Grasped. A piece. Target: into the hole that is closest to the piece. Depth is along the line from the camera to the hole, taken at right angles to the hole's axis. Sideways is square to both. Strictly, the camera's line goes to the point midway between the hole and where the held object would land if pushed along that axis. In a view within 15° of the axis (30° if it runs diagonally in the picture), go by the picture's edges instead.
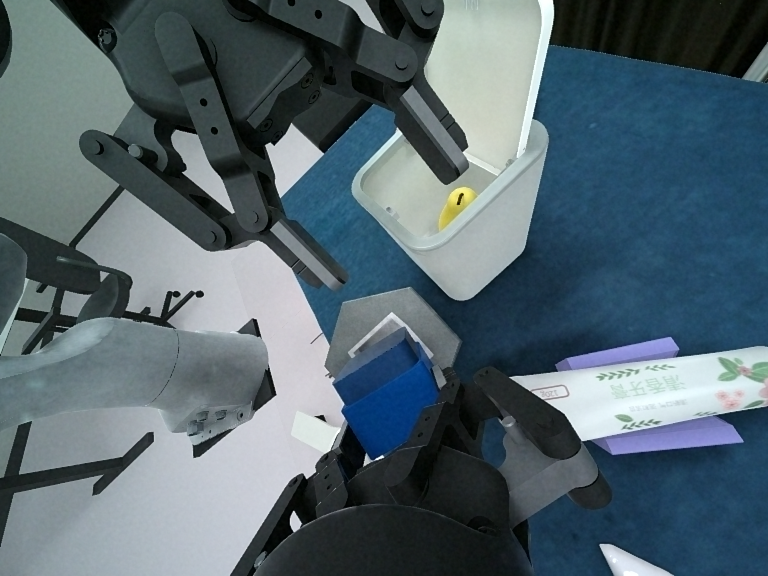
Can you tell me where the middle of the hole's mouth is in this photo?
(388, 354)
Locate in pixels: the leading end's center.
(393, 369)
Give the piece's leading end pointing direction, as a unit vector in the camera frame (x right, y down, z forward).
[0.08, -0.01, 1.00]
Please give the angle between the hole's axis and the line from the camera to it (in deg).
18
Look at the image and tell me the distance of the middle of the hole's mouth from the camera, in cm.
30.0 cm
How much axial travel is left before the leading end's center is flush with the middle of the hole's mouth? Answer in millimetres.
Can't tell exactly at this size: probably 57 to 88 mm. A closer look would settle it.
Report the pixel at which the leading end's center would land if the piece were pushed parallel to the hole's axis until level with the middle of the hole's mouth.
(400, 349)
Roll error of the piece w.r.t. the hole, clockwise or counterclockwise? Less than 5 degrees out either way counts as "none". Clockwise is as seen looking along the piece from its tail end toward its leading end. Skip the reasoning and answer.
clockwise
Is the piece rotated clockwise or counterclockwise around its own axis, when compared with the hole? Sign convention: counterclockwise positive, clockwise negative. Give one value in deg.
-10
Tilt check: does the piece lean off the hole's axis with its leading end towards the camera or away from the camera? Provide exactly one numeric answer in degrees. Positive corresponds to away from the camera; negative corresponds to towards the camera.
3
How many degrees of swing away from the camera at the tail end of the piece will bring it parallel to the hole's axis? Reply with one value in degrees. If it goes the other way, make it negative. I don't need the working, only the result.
3
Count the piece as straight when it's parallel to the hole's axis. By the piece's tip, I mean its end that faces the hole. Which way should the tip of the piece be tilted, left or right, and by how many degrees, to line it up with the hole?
Right, 4 degrees
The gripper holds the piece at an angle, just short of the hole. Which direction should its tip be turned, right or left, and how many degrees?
Right, 4 degrees
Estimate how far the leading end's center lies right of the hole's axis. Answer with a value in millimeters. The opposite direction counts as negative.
10
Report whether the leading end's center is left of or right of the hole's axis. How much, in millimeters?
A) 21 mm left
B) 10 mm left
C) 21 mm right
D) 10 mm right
D
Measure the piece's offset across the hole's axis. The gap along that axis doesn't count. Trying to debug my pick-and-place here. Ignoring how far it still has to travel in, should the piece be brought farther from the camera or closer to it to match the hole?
Farther
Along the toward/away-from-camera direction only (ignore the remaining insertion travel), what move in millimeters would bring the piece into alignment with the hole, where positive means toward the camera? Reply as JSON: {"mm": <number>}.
{"mm": -11}
